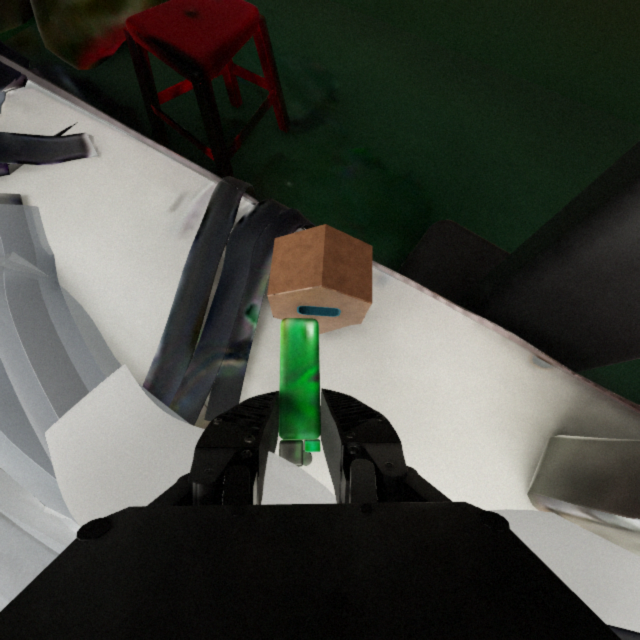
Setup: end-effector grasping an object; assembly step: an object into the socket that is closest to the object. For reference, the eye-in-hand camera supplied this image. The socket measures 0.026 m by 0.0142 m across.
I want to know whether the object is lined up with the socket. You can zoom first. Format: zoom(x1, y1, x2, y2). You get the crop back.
zoom(130, 200, 380, 450)
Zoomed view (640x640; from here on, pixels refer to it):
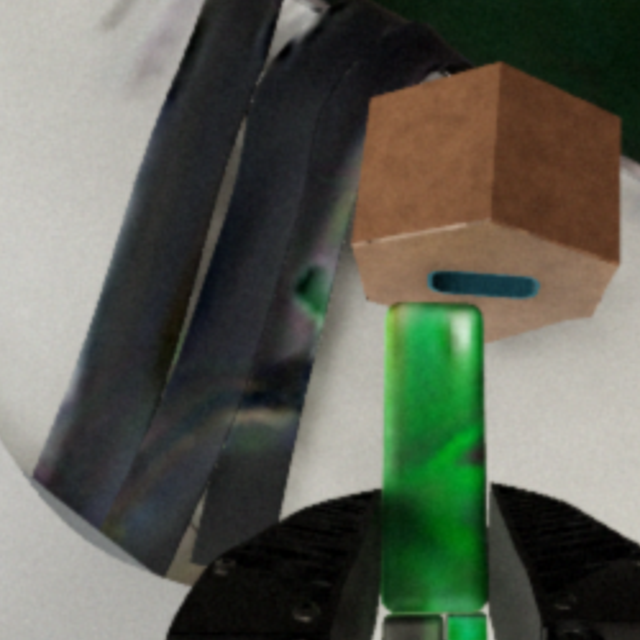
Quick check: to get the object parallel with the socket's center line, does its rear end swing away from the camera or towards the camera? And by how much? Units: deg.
Towards, 4 degrees
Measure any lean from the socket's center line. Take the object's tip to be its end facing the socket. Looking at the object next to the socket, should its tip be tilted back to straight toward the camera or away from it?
Its tip should be tilted back away from the camera.
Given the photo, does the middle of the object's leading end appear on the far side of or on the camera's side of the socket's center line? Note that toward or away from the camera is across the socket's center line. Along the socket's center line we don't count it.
Camera's side
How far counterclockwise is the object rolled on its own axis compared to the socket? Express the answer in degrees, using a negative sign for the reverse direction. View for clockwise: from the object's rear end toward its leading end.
-3
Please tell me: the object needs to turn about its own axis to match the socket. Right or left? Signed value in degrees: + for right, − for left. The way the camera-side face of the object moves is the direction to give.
-3
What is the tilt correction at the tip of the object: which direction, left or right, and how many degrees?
Right, 4°
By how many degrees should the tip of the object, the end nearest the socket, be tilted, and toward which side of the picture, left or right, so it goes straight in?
4° to the right
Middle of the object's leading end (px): (434, 304)
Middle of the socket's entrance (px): (483, 285)
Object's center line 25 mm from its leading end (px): (432, 410)
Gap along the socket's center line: 9.5 mm
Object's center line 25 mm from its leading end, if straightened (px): (425, 408)
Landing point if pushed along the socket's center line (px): (437, 268)
